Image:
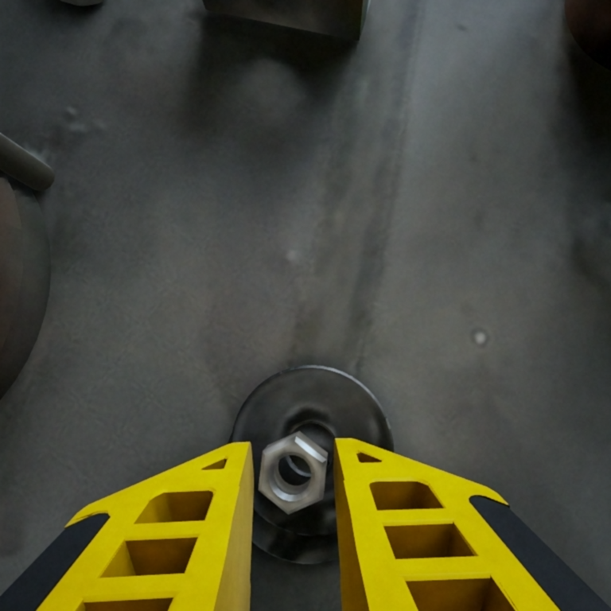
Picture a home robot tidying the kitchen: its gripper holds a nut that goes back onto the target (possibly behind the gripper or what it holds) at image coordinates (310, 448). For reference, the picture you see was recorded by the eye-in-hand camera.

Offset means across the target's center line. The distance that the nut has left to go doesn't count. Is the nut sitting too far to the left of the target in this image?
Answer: Yes
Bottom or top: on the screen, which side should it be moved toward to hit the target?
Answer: top
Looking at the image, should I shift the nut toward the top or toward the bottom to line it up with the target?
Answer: Shift it toward the top of the image.
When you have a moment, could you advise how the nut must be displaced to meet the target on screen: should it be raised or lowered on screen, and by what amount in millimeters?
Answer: Raised, 3.3 mm
